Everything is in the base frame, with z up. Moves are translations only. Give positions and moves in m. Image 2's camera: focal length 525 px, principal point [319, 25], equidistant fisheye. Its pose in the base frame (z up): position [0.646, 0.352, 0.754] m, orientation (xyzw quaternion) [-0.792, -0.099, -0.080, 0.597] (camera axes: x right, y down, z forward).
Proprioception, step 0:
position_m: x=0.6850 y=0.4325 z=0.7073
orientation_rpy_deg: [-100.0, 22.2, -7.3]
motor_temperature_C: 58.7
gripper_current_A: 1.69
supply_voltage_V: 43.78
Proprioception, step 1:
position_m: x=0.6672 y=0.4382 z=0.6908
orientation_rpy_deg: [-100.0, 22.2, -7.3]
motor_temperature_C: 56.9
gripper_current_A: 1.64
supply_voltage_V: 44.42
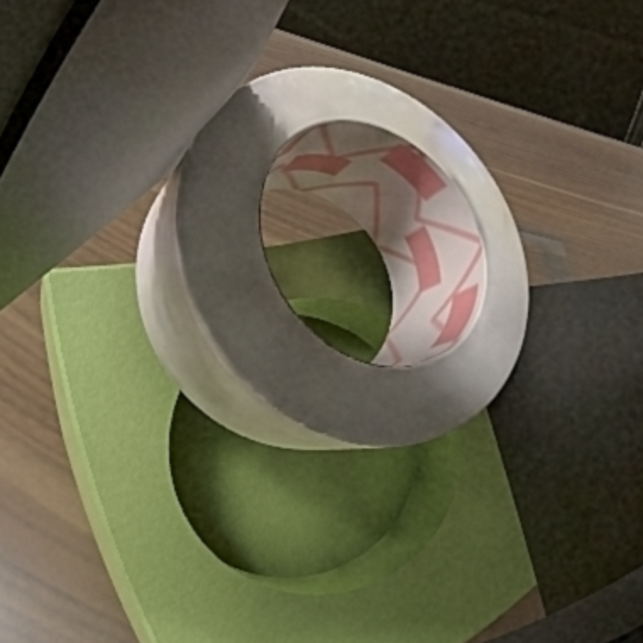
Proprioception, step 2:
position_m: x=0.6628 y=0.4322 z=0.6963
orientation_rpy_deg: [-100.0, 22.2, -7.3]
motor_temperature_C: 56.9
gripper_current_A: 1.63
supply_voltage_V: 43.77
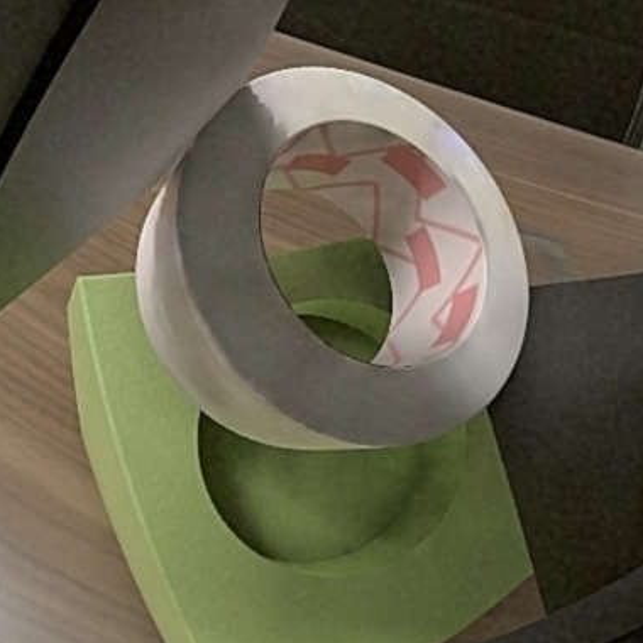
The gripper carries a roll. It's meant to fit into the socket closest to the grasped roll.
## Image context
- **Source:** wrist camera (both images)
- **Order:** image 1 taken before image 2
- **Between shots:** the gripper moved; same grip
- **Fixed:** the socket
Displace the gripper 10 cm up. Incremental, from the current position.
x=0.0000 y=0.0000 z=0.1000
